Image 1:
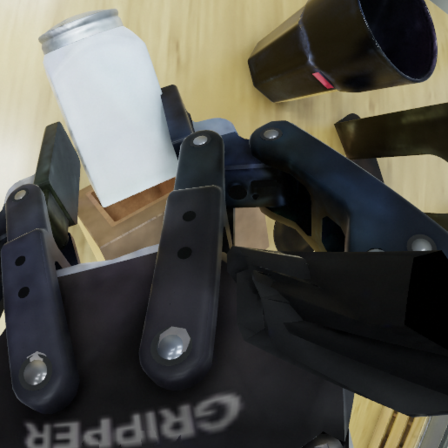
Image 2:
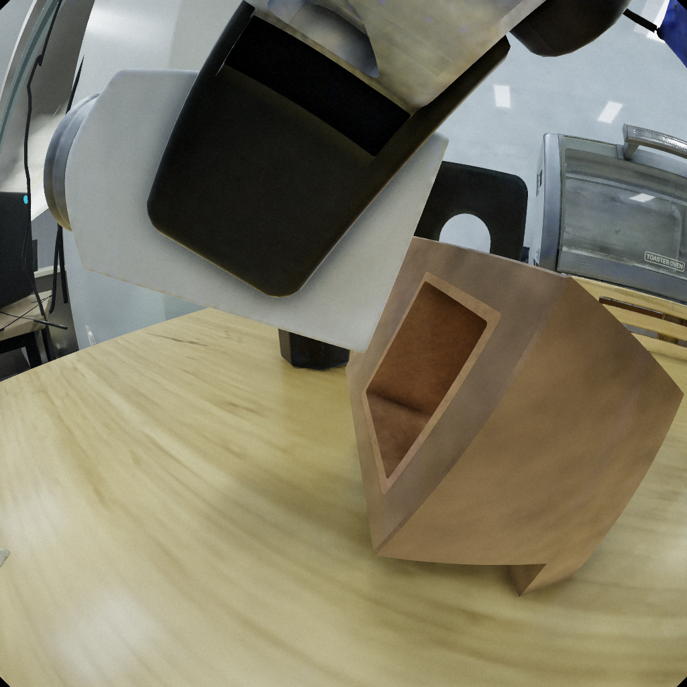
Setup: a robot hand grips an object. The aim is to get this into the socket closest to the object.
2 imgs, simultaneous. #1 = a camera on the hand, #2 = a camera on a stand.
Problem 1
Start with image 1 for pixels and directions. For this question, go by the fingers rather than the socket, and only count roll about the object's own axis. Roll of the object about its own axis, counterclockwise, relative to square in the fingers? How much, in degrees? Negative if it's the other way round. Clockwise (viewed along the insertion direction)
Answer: 18
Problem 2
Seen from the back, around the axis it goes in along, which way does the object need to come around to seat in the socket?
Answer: Counterclockwise
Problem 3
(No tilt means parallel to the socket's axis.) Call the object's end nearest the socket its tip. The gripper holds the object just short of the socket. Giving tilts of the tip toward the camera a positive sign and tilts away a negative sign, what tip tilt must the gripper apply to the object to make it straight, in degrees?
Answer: -7°
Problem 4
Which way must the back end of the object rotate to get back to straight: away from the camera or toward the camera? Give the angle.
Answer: Toward the camera, 7°
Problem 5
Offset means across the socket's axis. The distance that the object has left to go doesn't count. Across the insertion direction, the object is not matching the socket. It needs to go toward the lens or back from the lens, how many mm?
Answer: Back from the lens, 23.8 mm.
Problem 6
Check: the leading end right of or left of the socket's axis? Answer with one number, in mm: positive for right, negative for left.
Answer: 1.9
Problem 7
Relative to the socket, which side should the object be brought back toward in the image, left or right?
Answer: Left
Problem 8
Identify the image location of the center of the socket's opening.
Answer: [134, 188]
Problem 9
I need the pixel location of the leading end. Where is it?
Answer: [134, 177]
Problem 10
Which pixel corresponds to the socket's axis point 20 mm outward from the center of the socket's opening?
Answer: [121, 153]
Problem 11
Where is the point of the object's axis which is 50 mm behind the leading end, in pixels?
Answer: [91, 60]
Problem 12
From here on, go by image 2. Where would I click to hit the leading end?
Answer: [391, 233]
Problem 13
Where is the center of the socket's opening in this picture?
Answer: [410, 367]
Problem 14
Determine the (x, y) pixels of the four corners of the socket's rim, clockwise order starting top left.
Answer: [424, 280], [488, 322], [386, 480], [365, 391]
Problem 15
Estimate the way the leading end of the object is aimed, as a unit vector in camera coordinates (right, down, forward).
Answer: [0.95, 0.29, 0.14]
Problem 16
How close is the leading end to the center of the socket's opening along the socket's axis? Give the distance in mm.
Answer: 18.1 mm
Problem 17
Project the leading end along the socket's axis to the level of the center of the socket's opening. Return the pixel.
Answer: [470, 276]
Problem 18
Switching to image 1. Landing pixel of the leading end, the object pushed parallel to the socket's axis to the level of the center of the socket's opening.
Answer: [147, 212]
